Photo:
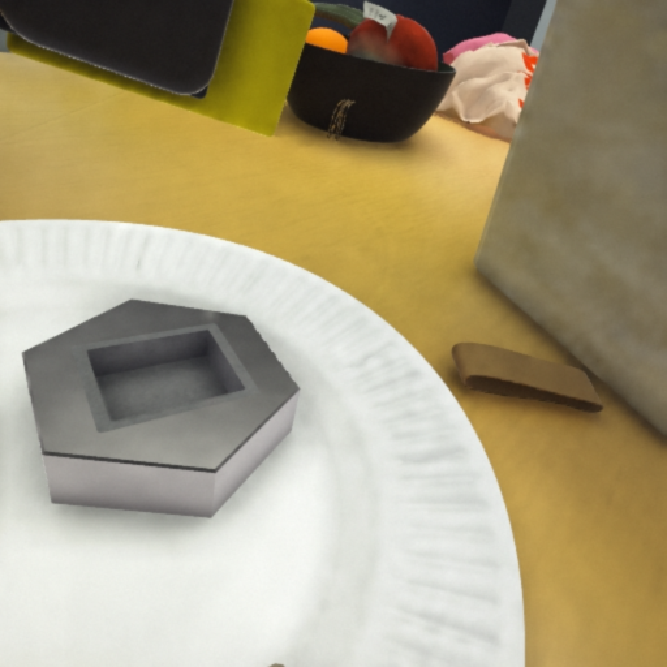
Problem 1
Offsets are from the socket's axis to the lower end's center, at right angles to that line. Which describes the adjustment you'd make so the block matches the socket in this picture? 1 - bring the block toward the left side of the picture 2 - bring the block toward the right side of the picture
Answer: 2
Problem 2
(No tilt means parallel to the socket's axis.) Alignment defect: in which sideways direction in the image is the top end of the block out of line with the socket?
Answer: Right
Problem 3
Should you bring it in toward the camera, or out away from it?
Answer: Out away from it
